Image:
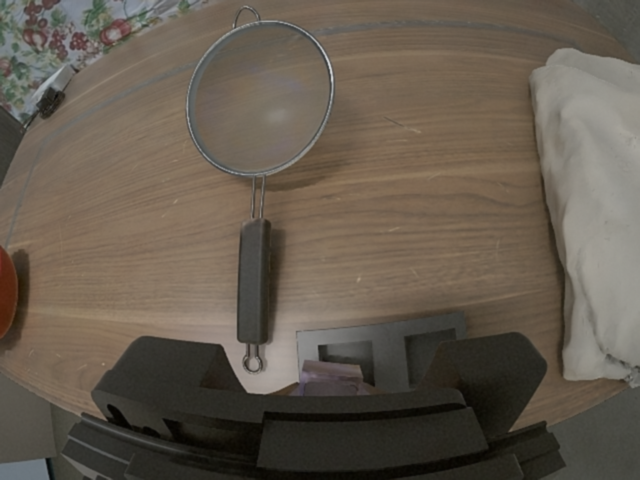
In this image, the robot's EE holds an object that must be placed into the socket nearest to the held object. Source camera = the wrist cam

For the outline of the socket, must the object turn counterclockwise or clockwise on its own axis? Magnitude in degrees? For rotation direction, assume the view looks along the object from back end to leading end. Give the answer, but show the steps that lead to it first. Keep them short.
Across its leading end, its midline runs from (301, 383) to (355, 389)
Matched to the socket, that would run from (301, 388) to (355, 384)
So it's rolled about 13° clockwise
=> 13 degrees counterclockwise

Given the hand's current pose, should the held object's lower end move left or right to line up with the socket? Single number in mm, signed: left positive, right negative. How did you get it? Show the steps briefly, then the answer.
Leading end at (328, 387), socket at (346, 369)
Gap along the axis ≈ 10.6 mm
Pushed straight in, it lands at (330, 384)
Its miss has a component of 16.2 px left
Scale that way ≈ 1.62 px/mm
Offset = 16.2 / 1.62 = 10.0 mm
=> -10.0

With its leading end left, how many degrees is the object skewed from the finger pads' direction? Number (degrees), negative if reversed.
0

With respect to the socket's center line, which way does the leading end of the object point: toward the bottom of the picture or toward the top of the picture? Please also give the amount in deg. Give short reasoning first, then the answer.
Leading end at (328, 387)
10 mm back along its center line: (328, 394)
If it were straight, that would be at (326, 389)
The difference has a component of 4.8 px toward the bottom of the picture
At about 1.72 px/mm, that's 4.8 / 1.72 = 2.8 mm
Its back end leans asin(2.8 / 10) = 16° that way, so its leading end points toward the top of the picture
=> 16 degrees up

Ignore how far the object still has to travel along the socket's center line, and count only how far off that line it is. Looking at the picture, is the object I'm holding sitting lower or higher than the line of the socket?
lower

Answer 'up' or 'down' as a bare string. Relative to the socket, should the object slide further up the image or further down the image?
up

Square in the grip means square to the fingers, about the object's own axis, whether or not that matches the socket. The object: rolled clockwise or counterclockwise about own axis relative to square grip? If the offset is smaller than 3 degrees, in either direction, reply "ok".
Clockwise
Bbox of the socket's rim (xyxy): [317, 340, 376, 396]
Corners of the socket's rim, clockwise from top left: (317, 345), (371, 340), (376, 392), (321, 396)
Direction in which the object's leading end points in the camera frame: [0.02, 0.08, 1.00]
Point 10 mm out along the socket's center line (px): (345, 370)
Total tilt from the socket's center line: 18 degrees
